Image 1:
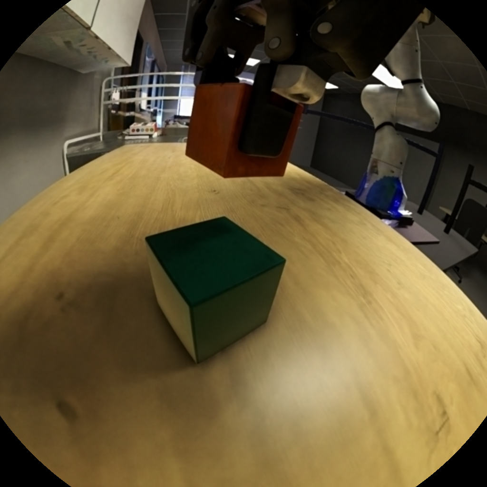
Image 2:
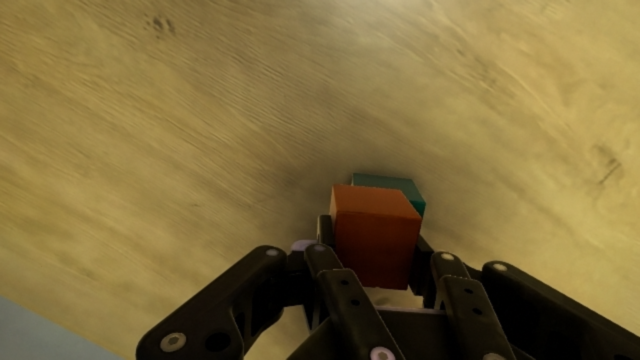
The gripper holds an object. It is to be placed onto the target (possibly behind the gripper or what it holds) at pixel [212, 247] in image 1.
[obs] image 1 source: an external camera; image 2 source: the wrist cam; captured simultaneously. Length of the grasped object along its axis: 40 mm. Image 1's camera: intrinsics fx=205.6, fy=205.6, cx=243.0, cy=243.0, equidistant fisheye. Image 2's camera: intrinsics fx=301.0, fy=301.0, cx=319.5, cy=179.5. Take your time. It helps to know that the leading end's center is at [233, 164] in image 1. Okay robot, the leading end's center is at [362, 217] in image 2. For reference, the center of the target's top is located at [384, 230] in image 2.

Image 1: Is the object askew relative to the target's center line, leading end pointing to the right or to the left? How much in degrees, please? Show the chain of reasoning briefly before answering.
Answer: Leading end at [233, 164]
30 mm back along its center line: [245, 109]
If it were straight, that would be at [240, 108]
The difference has a component of 5.1 px to the right
At about 2.04 px/mm, that's 5.1 / 2.04 = 2.5 mm
Its rear end leans asin(2.5 / 30) = 5° that way, so its leading end points to the left
Answer: 5° left

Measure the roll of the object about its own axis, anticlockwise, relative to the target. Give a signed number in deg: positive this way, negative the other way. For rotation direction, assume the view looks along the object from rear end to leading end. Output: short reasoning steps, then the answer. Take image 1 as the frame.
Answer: Across its leading end, its midline runs from [201, 165] to [259, 165]
Matched to the target, that would run from [201, 165] to [259, 165]
So it's rolled about 0°
Answer: 0

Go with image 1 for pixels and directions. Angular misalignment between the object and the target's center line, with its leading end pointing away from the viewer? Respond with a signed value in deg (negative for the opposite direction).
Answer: 3

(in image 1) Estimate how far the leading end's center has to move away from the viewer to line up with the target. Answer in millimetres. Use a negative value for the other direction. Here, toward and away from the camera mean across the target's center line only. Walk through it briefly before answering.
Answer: Image 1: leading end at [233, 164], target at [212, 247]
Image 2: leading end at [362, 217], target at [384, 230]
Let g be the gap along the axis, d the offset away from image 1's camera, and s the offset to the right in image 1
s ≈ 6.7 mm
In image 1 it looks 43.5 mm out along the axis: 0.82 g + 0.57 d - 0.02 s = 43.5
In image 2 it looks -10.0 mm out along the axis: 0.48 g - 0.74 d - 0.47 s = -10.0
Solving: g = 32.2 mm, d = 30.2 mm
Answer: -30.2

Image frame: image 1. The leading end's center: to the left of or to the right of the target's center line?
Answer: right

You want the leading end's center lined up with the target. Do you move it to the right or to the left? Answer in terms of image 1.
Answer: left

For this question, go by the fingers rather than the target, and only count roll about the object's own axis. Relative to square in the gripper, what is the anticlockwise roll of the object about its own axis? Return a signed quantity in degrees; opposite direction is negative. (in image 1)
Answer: -1
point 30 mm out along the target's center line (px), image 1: [216, 184]
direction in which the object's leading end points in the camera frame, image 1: [-0.21, 0.80, 0.57]
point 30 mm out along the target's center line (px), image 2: [389, 254]
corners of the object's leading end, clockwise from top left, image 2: [332, 183], [400, 189], [389, 249], [325, 244]
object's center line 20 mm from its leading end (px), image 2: [367, 233]
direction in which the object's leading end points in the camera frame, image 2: [0.00, -0.29, 0.96]
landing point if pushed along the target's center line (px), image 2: [360, 197]
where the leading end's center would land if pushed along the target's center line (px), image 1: [227, 219]

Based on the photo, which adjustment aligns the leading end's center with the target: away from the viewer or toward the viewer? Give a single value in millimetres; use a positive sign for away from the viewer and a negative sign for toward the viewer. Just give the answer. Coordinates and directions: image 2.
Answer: 28.3

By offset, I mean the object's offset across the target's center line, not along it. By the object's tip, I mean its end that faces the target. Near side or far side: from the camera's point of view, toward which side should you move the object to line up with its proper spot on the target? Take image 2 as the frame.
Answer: Far side
